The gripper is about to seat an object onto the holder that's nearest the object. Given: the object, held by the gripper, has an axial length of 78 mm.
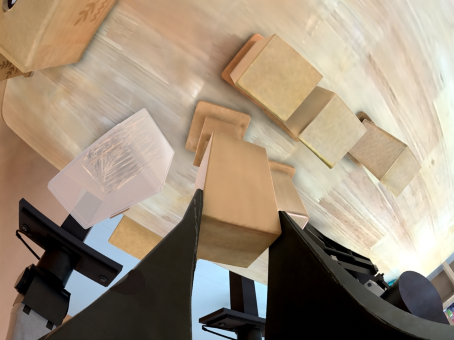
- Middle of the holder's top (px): (216, 154)
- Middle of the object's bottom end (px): (230, 160)
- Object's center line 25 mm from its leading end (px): (229, 181)
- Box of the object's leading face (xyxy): [197, 129, 266, 186]
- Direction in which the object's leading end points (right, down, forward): [0.03, -0.62, 0.79]

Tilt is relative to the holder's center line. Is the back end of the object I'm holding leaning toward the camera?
No.

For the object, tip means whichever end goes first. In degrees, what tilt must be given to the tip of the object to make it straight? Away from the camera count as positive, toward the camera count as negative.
+8.7°

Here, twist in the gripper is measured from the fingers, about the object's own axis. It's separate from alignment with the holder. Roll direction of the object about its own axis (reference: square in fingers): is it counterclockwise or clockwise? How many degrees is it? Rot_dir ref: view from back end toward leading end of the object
1.6° clockwise

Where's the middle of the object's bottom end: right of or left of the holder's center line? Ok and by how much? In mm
11 mm right

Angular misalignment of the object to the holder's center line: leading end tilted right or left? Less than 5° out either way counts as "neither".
neither

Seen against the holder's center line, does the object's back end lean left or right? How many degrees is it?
3.1° left

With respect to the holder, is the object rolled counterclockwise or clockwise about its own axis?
Clockwise

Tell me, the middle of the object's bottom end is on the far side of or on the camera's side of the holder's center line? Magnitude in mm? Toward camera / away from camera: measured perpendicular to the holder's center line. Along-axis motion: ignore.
2 mm to the far side

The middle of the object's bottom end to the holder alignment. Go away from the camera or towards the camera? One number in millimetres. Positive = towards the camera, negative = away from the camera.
2
